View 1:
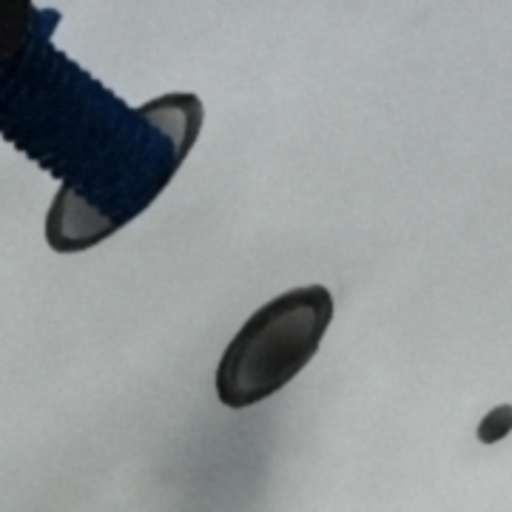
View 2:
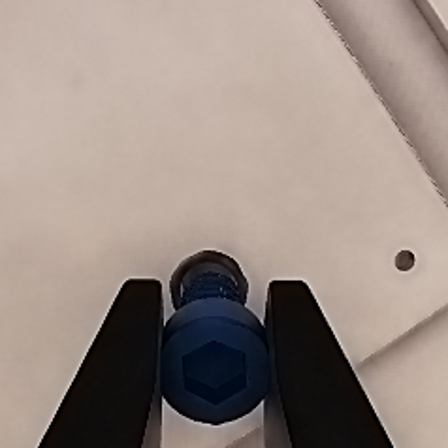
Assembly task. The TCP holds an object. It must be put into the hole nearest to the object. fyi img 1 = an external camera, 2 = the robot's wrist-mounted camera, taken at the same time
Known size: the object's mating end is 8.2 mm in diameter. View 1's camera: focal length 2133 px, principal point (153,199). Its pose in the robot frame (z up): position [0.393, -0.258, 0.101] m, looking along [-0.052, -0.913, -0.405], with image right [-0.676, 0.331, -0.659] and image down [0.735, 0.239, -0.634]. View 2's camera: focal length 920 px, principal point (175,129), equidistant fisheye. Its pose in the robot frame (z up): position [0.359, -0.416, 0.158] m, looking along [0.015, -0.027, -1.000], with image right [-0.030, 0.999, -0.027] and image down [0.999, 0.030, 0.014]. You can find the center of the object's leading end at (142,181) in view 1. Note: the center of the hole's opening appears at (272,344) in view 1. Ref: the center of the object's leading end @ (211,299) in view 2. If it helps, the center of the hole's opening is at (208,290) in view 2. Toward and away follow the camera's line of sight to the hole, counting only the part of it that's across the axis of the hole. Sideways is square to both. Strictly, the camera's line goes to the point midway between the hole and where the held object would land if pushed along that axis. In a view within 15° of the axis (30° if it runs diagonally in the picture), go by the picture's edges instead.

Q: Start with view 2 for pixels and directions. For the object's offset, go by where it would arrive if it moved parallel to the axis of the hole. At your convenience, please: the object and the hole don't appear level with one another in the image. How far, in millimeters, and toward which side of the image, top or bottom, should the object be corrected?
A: Toward the bottom, 2.2 mm
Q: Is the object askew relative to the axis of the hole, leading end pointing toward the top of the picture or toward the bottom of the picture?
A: up
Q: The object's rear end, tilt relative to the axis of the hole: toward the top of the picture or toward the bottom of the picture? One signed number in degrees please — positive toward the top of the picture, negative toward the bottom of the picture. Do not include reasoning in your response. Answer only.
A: -5.4
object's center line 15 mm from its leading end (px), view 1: (2,71)
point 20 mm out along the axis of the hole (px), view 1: (112,191)
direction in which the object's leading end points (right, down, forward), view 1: [0.72, 0.56, 0.41]
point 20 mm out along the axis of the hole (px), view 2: (210,317)
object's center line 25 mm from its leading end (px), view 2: (214,363)
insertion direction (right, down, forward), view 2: [0.03, -0.01, 1.00]
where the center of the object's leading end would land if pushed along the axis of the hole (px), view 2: (209,276)
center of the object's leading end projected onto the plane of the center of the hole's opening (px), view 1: (291,324)
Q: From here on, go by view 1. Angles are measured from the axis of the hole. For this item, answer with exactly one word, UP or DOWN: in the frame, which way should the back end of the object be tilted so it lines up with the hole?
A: UP
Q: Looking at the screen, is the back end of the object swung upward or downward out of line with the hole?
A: downward
